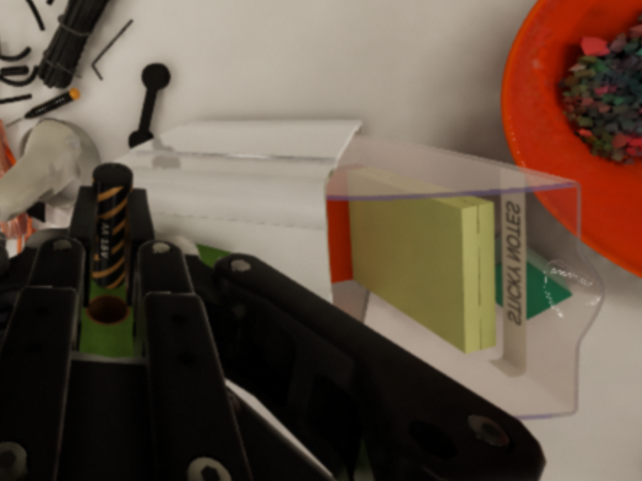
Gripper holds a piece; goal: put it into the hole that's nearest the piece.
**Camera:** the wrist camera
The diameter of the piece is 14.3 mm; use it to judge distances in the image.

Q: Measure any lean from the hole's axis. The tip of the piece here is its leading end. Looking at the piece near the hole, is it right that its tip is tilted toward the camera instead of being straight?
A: No
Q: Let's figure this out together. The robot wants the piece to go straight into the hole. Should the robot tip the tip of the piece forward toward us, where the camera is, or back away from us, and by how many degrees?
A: Forward toward us, 13 degrees.
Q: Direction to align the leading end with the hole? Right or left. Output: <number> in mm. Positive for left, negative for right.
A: 0.2
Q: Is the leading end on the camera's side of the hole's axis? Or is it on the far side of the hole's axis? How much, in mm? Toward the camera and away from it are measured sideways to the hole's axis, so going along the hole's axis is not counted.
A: far side, 4.1 mm
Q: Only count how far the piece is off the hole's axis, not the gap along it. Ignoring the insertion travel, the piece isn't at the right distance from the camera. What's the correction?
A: Bring it closer to the camera.
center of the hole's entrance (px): [107, 309]
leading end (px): [109, 277]
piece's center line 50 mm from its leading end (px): [112, 172]
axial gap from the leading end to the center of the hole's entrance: 11.3 mm
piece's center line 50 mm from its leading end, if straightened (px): [112, 158]
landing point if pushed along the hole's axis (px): [108, 302]
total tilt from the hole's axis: 13 deg
